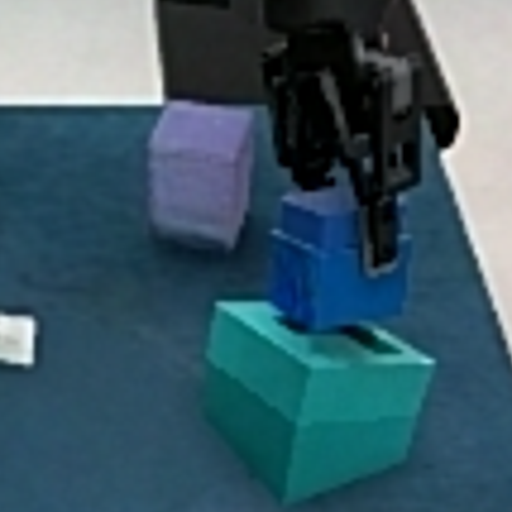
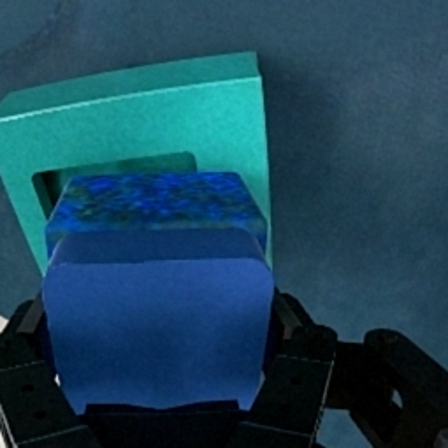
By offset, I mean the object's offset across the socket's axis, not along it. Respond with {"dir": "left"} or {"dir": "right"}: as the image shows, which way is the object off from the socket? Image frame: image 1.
{"dir": "left"}
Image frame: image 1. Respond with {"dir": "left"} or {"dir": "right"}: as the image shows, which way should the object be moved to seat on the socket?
{"dir": "right"}
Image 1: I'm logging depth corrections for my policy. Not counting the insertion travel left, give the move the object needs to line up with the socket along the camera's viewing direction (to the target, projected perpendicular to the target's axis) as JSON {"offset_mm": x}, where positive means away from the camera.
{"offset_mm": -11.7}
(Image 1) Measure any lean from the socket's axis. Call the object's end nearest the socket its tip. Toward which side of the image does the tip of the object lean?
Right
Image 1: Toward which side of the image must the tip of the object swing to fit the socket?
Left
